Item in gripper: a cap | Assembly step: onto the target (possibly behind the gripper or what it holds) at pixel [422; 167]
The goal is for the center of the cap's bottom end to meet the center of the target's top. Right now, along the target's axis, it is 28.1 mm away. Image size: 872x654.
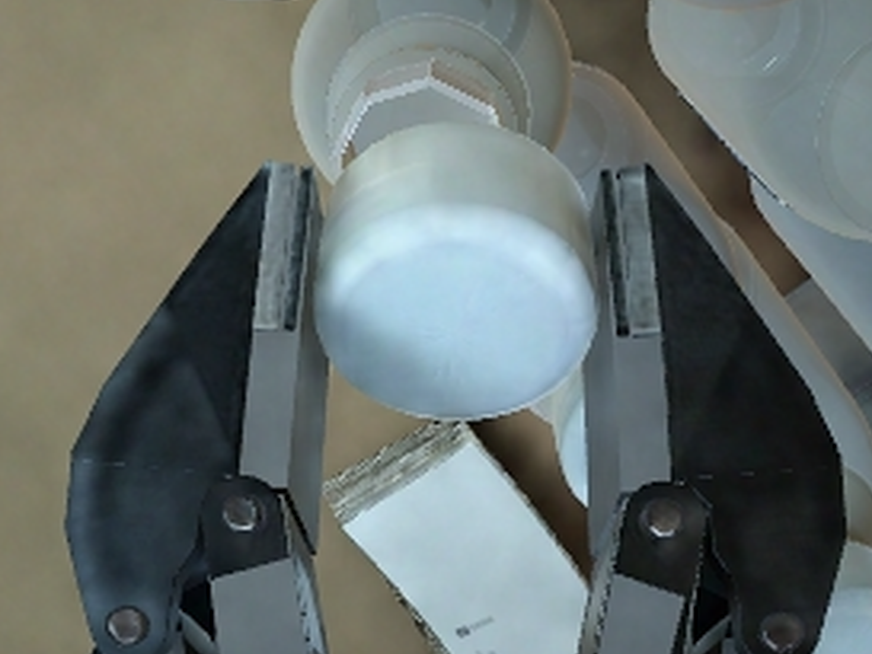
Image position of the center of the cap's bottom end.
[457, 230]

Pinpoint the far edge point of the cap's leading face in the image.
[448, 328]

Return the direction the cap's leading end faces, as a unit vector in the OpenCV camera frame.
[0.01, -0.50, 0.87]

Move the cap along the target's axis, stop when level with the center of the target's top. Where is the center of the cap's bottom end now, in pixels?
[457, 168]

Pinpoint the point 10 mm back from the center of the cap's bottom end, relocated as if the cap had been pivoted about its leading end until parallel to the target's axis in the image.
[456, 258]

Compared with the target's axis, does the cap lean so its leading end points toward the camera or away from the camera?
toward

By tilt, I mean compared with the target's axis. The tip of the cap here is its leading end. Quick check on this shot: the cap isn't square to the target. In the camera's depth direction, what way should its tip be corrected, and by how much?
Away from the camera, 19°

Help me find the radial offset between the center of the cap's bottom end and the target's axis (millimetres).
5.2 mm
